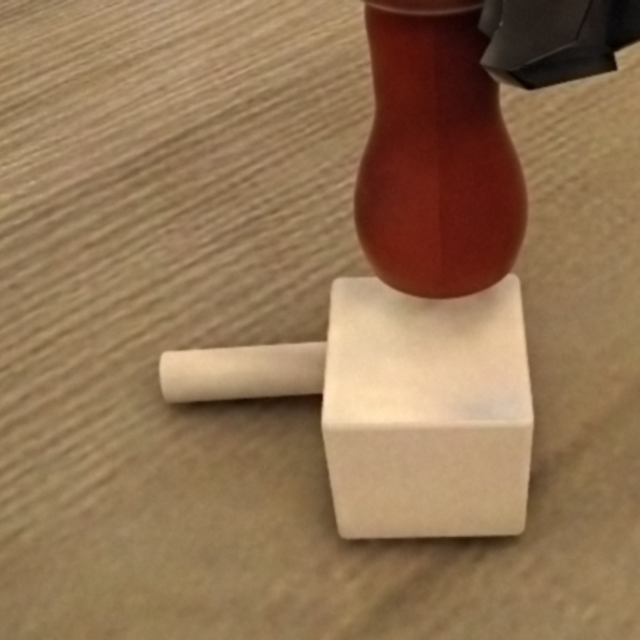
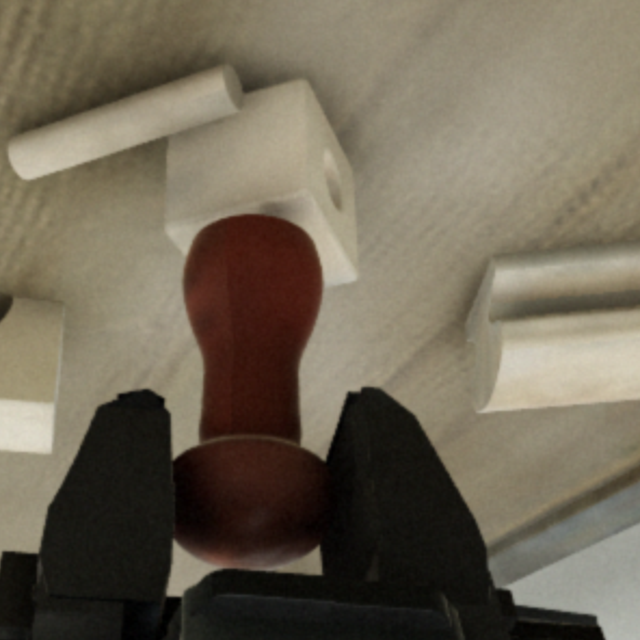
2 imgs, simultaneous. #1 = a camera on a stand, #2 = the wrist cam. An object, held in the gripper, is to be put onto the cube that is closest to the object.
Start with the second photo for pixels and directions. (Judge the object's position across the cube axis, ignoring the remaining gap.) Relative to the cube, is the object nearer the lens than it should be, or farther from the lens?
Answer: Nearer

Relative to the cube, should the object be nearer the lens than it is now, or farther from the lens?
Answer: Farther

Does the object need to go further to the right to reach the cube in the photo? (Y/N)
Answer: Y

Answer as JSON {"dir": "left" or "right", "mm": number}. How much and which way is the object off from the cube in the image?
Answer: {"dir": "left", "mm": 2.0}
